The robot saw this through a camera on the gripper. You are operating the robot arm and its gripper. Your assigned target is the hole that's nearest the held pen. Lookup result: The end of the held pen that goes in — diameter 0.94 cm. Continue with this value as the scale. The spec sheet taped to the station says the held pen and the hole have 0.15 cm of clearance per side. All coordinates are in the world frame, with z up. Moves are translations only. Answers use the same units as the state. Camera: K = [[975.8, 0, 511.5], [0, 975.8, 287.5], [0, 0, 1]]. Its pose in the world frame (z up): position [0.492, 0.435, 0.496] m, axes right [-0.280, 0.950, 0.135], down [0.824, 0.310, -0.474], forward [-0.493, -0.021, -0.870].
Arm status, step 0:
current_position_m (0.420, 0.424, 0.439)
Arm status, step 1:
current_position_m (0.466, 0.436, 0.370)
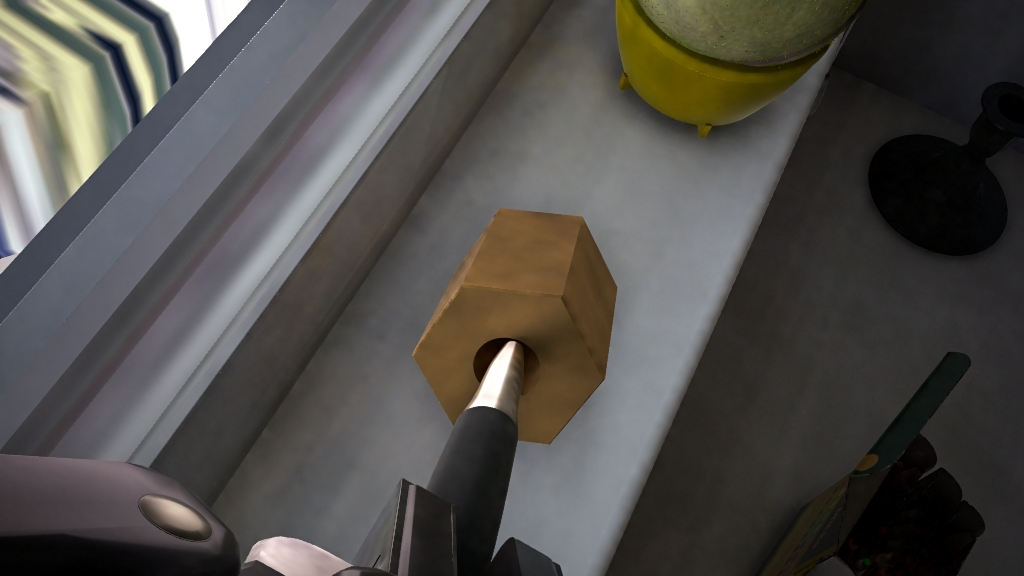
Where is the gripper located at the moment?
(0.466, 0.436, 0.370)
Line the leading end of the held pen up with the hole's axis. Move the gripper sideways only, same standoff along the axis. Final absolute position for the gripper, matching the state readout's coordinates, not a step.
(0.469, 0.436, 0.366)
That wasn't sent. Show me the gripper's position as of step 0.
(0.420, 0.424, 0.439)
